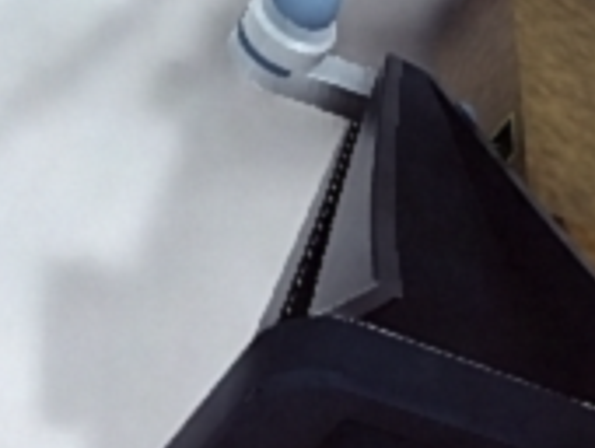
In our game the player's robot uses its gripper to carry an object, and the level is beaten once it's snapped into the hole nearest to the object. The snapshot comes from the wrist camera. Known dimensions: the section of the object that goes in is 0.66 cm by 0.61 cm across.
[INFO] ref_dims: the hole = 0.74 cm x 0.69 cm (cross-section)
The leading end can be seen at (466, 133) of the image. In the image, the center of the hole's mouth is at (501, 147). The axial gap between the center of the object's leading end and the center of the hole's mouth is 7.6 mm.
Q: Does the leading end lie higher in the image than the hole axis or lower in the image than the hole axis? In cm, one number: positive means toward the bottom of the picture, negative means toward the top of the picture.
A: 0.0

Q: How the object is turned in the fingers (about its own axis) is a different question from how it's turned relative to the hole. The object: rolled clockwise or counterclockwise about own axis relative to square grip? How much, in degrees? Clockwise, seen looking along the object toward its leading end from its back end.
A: Hard to tell from this view: somewhere between 27° clockwise and 11° counterclockwise. I'd look again from closer, or from another side.

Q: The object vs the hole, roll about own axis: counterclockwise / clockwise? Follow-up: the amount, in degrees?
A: Unclear from this view: somewhere between 15° clockwise and 23° counterclockwise. I'd look again from closer, or from another side.

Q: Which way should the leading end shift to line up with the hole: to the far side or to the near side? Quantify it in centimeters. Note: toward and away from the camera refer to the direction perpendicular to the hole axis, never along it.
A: far side, 0.2 cm

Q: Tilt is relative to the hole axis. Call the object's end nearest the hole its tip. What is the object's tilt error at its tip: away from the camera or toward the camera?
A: The tip is off by 3° away from the camera.

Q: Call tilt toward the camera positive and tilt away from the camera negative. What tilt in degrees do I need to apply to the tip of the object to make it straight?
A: +3°

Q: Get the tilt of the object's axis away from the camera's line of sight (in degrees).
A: 63°

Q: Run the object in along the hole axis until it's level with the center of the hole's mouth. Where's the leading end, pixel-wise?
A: (505, 150)

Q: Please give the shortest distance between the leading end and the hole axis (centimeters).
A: 0.2 cm
